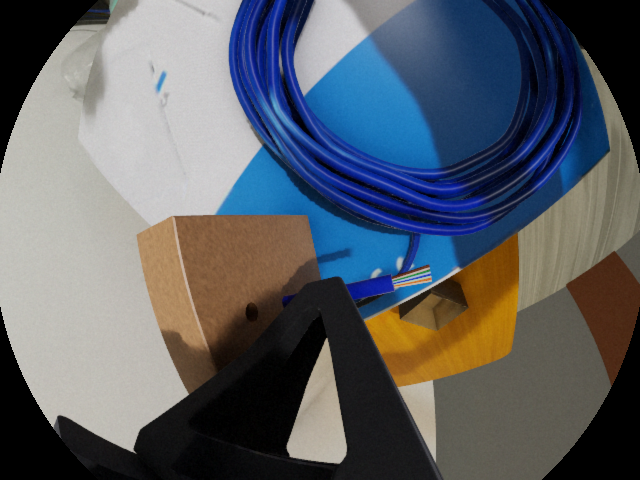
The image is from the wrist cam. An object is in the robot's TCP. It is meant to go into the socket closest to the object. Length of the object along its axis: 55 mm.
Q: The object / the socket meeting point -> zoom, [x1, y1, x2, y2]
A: [210, 250, 310, 350]
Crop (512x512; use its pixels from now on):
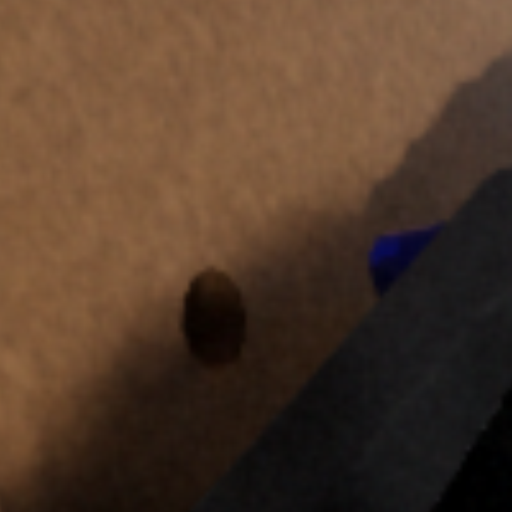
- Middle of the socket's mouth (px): (214, 319)
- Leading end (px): (392, 271)
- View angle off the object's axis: 57°
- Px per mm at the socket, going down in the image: 13.0
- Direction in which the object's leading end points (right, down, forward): [-0.90, 0.26, 0.36]
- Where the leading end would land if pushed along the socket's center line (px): (277, 278)

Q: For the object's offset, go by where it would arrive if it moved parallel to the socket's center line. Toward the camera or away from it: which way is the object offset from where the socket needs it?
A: Away

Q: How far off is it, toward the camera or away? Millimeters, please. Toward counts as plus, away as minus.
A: -8.7 mm

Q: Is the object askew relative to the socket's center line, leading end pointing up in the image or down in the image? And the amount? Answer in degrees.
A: Down, 3°
